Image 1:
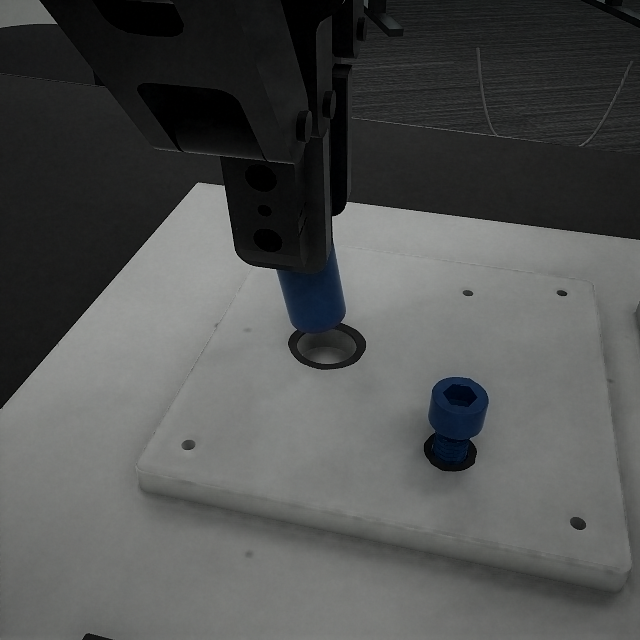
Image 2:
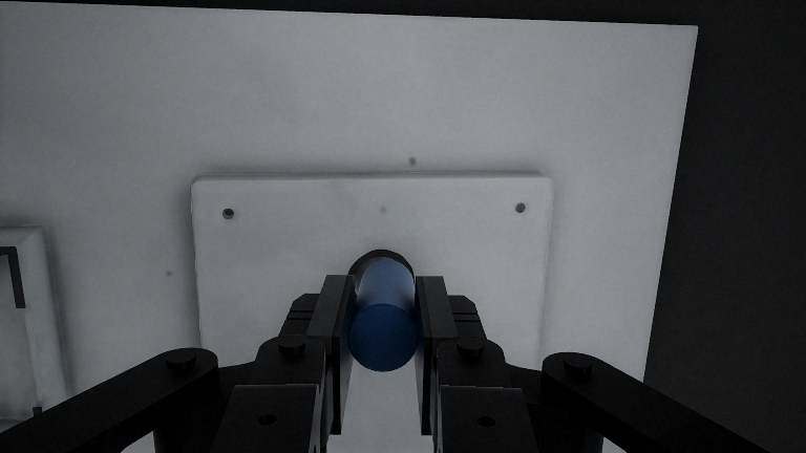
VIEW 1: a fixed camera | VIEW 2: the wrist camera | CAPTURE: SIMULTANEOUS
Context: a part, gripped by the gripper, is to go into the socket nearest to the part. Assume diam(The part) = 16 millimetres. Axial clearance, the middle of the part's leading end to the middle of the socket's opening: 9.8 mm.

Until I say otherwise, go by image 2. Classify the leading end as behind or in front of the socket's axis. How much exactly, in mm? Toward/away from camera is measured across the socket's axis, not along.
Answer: 2.5 mm in front

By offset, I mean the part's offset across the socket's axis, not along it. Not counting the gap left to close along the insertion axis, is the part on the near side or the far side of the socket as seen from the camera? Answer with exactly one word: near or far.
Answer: near

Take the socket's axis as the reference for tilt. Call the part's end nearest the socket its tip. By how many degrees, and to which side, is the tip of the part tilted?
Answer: 6° to the right

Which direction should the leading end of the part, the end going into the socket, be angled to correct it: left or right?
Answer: left

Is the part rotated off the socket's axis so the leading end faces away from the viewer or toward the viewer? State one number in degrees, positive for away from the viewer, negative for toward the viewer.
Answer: 11

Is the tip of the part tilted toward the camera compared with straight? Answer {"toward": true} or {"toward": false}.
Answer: {"toward": false}
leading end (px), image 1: [317, 313]
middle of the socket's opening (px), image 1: [326, 344]
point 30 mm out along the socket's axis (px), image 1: [329, 254]
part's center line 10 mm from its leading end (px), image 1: [311, 287]
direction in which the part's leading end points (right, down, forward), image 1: [0.16, 0.70, 0.70]
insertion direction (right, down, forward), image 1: [-0.02, 0.80, 0.60]
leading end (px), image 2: [387, 285]
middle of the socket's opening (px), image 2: [380, 282]
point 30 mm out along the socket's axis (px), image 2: [396, 323]
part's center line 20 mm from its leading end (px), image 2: [385, 302]
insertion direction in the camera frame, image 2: [-0.18, -0.29, 0.94]
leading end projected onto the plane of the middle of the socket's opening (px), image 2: [382, 273]
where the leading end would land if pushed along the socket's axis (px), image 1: [317, 341]

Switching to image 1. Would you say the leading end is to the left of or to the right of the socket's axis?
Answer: left

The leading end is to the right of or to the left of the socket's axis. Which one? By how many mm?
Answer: 2.8 mm left
